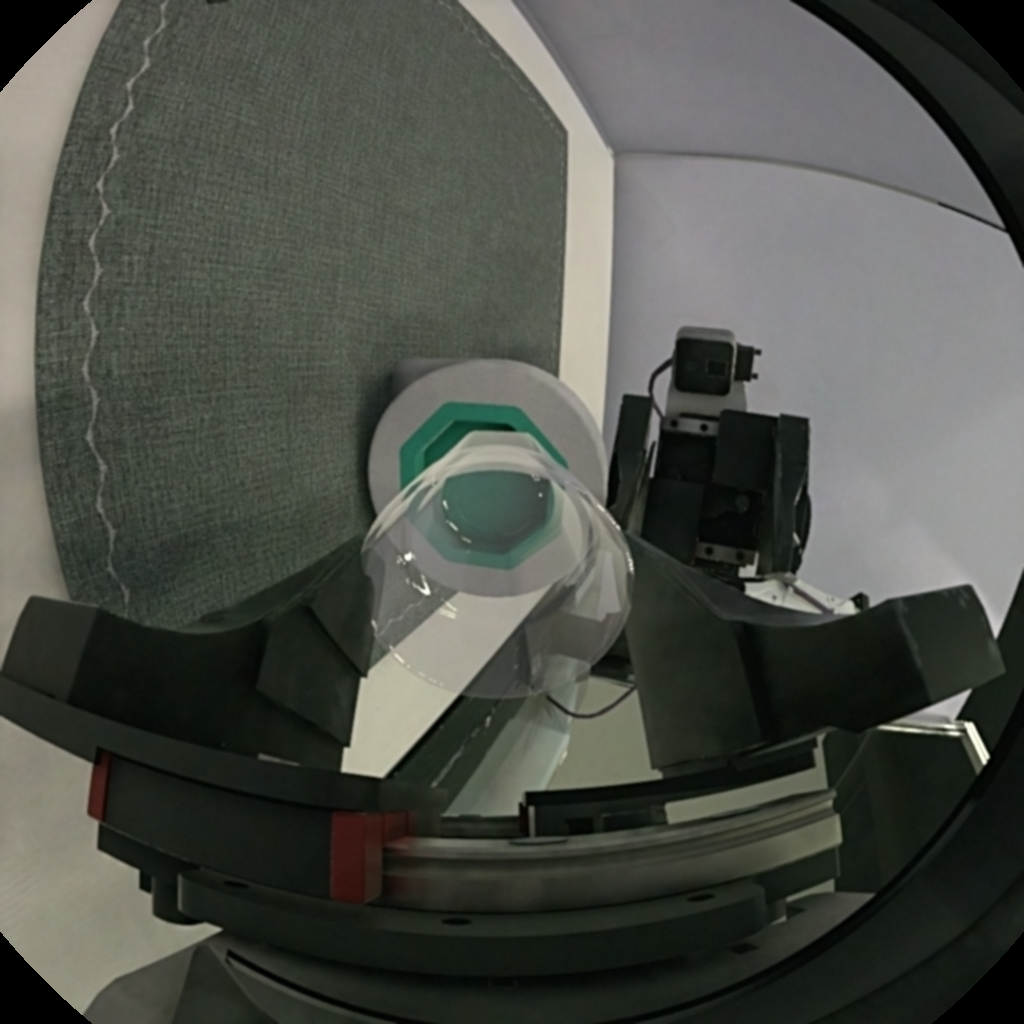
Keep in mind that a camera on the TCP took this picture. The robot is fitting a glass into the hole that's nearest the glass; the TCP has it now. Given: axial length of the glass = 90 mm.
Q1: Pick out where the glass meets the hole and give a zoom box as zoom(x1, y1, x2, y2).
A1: zoom(340, 310, 680, 650)
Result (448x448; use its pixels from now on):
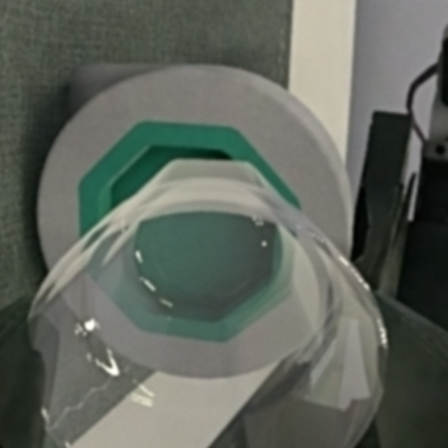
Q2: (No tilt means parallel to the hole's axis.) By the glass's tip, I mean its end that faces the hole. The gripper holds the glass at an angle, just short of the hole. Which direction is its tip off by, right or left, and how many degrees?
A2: Left, 13 degrees
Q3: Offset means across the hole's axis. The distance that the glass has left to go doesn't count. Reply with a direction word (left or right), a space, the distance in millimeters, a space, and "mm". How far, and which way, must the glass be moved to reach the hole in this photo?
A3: left 11.2 mm
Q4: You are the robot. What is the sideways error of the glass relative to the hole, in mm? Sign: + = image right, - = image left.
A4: +11.2 mm
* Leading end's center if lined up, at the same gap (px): (178, 242)
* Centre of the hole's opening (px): (183, 236)
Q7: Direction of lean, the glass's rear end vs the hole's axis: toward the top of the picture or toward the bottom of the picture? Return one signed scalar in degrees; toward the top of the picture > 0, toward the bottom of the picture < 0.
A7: 0
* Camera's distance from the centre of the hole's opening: 22.4 cm
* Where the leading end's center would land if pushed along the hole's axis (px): (212, 239)
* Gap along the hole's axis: 6.8 mm
